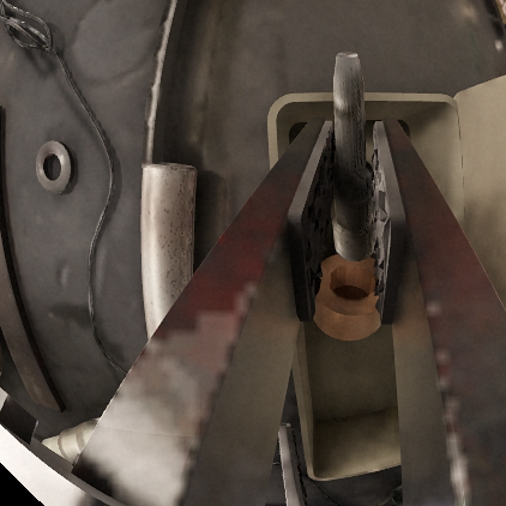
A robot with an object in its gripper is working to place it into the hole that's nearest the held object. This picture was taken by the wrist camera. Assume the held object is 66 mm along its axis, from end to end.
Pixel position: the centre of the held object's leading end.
[354, 246]

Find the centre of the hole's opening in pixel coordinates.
[351, 281]

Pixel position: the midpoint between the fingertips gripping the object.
[353, 157]

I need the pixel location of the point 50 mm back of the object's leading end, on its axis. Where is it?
[350, 119]

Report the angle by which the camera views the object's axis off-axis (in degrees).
37°

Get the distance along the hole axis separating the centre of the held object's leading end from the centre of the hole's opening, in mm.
16.0 mm

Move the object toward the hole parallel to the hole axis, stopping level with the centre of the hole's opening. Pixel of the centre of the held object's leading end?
[351, 275]

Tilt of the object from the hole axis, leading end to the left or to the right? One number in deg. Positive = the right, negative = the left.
+5

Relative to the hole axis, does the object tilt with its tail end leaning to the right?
no

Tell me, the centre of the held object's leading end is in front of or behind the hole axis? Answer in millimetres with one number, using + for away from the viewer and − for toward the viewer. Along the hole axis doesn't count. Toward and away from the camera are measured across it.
+3.2

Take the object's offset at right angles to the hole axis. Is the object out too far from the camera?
Yes

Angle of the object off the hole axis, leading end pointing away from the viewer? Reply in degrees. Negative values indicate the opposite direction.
+7

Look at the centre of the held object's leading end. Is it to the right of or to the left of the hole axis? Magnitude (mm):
left, 0.5 mm
